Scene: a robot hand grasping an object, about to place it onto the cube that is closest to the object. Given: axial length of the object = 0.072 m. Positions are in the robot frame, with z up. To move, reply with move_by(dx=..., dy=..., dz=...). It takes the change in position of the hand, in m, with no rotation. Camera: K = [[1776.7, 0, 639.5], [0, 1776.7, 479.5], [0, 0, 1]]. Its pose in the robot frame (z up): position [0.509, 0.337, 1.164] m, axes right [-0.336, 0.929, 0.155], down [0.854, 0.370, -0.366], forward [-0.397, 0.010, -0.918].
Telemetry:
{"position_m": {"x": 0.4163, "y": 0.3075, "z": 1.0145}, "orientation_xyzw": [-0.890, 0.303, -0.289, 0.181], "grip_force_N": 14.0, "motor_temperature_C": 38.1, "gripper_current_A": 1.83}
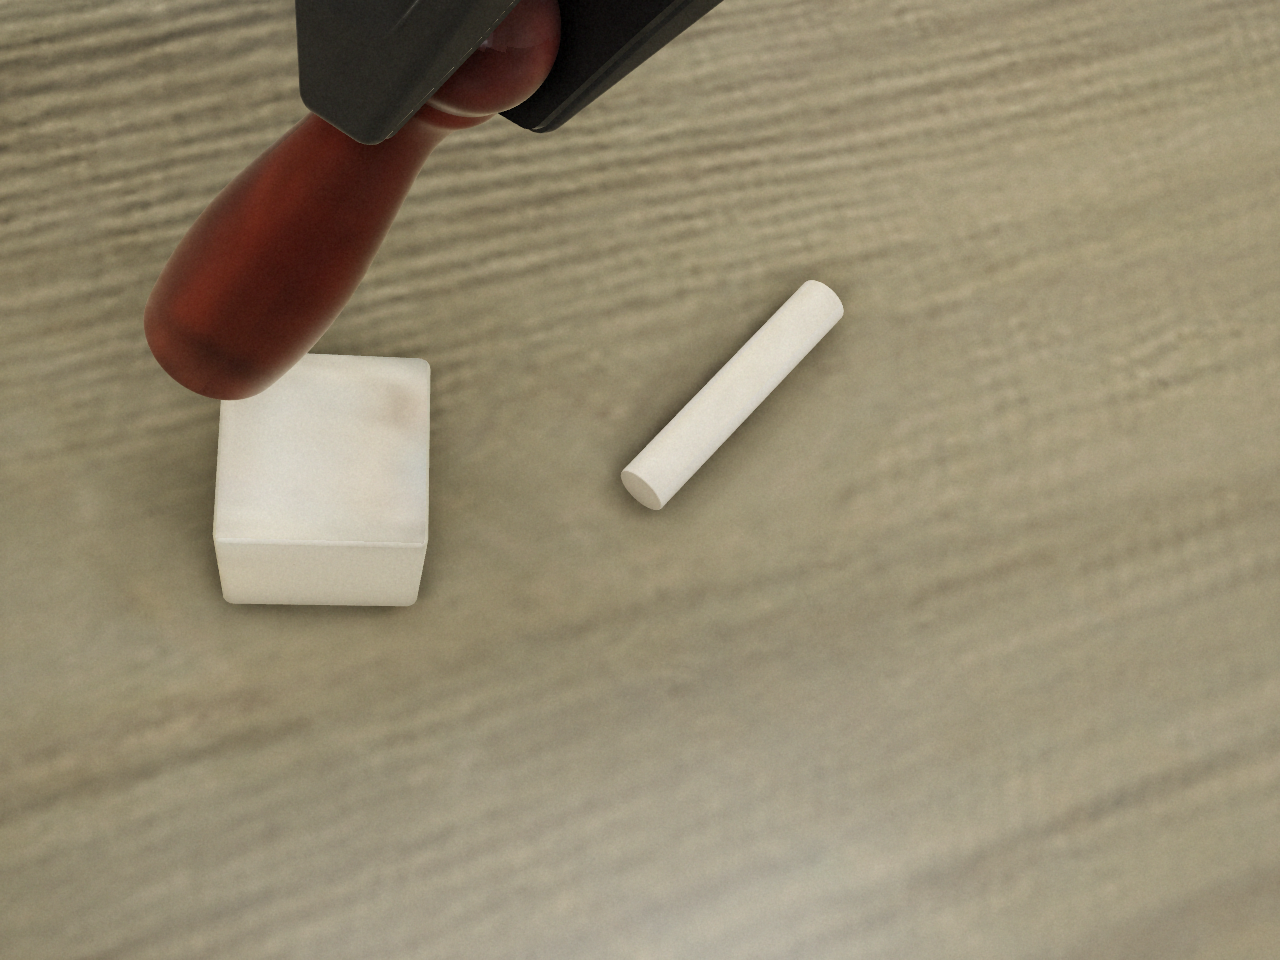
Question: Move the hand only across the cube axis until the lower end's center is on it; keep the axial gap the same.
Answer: move_by(dx=-0.0070, dy=0.0108, dz=0.0000)
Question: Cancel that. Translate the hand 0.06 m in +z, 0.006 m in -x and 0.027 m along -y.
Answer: move_by(dx=-0.0060, dy=-0.0270, dz=0.0600)
